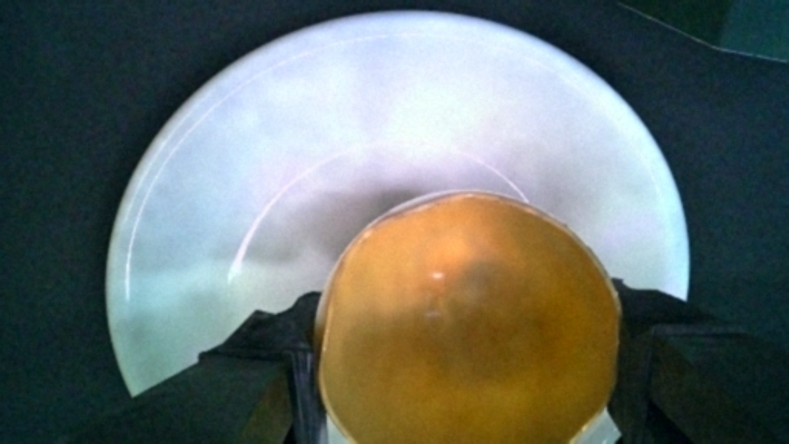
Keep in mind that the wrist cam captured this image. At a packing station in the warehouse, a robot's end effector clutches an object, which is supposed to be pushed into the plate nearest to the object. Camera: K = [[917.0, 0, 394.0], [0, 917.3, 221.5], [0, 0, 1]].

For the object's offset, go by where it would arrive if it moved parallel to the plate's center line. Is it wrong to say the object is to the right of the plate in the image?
No
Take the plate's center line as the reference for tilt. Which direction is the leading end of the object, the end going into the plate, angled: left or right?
left
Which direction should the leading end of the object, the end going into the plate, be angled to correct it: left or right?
right
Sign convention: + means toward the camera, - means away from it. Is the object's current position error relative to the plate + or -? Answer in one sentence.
The error is +.
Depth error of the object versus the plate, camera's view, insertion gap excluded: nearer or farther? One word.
nearer
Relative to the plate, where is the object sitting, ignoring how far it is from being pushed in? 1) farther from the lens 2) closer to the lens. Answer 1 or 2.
2
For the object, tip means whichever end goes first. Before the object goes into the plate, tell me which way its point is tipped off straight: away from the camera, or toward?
Away
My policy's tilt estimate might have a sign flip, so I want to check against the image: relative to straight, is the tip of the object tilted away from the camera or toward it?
The tip is tilted away from the camera.
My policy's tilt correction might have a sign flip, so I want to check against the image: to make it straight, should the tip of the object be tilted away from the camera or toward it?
The tip should be tilted toward the camera.
